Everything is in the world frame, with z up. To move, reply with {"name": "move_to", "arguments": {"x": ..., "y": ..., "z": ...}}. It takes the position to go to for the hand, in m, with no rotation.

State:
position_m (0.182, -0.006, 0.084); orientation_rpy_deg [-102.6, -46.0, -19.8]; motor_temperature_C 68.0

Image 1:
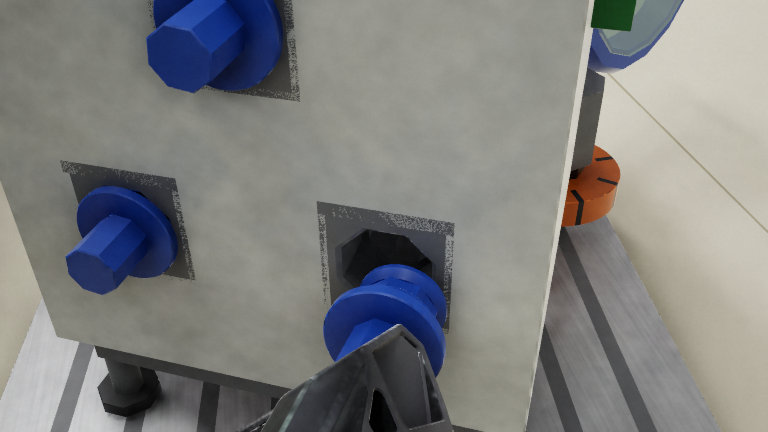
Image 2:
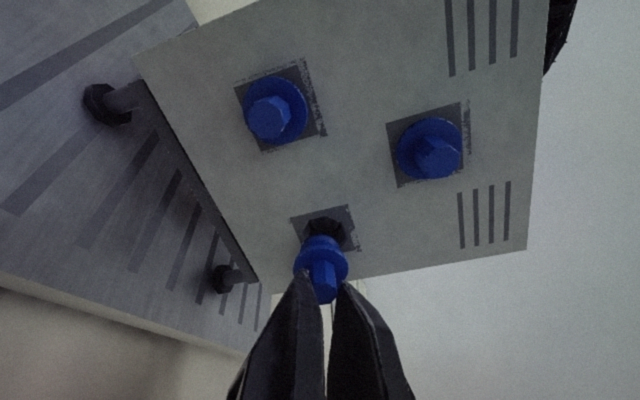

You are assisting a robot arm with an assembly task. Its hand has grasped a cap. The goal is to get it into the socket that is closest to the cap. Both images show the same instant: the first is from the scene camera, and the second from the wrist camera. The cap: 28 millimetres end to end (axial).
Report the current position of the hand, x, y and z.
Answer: (0.182, -0.006, 0.084)
